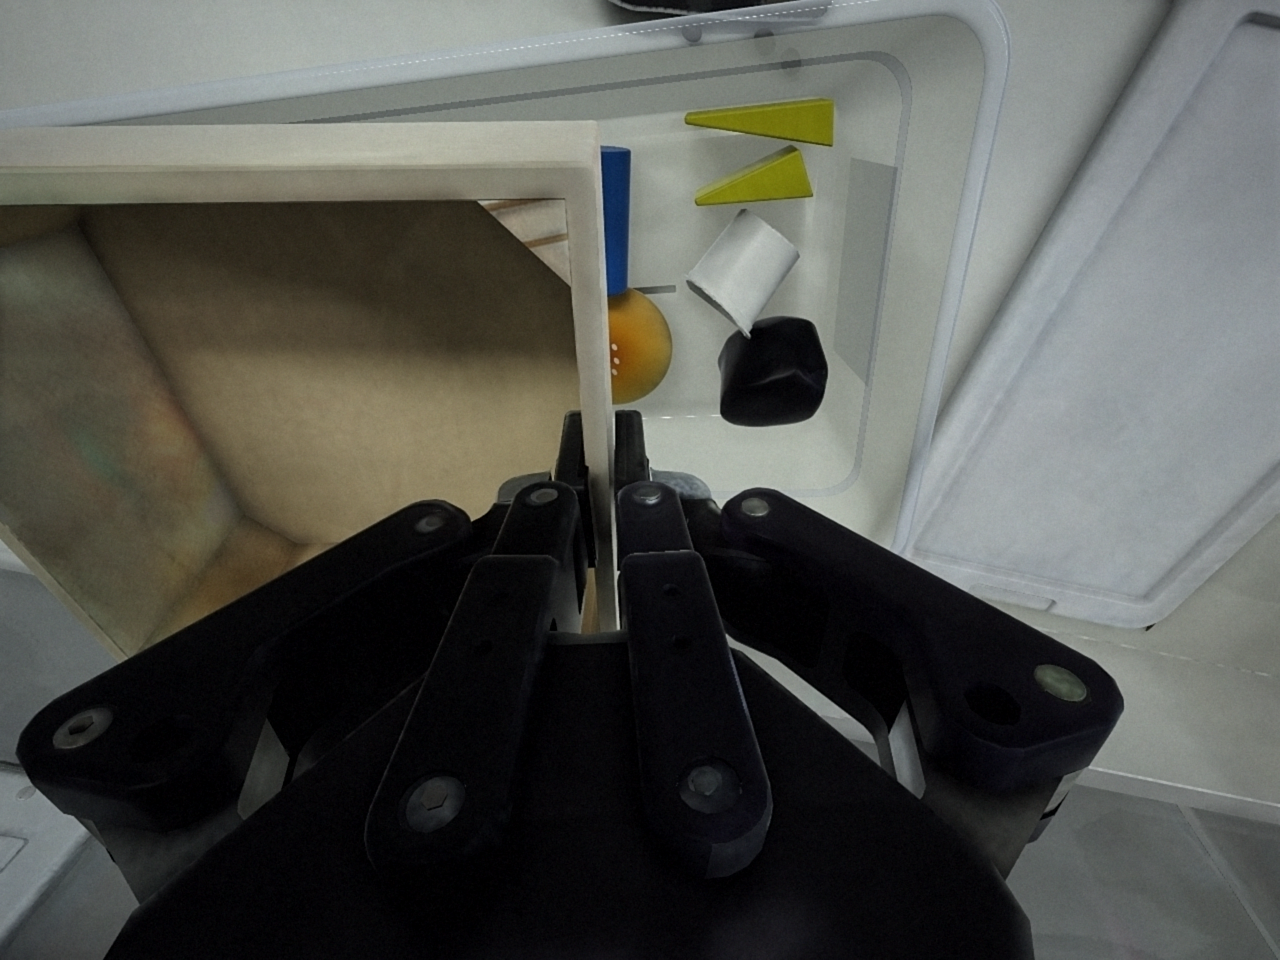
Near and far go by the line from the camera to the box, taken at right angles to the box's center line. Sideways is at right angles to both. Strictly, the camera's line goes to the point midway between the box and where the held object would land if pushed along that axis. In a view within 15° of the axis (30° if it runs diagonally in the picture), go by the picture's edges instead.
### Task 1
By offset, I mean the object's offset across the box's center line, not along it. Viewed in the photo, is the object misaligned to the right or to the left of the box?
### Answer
Left

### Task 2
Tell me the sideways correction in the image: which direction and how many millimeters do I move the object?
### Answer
Right, 23 mm

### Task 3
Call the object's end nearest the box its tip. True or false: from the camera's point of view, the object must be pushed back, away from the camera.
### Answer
True

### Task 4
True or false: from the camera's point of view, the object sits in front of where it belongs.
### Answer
True

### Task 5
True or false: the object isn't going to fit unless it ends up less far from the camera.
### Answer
False

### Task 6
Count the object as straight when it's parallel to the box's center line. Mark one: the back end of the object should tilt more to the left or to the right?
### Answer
left

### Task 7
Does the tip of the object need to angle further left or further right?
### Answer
Further right

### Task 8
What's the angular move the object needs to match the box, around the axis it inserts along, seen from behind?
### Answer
5 degrees counterclockwise

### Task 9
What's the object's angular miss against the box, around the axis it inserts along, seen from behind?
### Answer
5 degrees clockwise
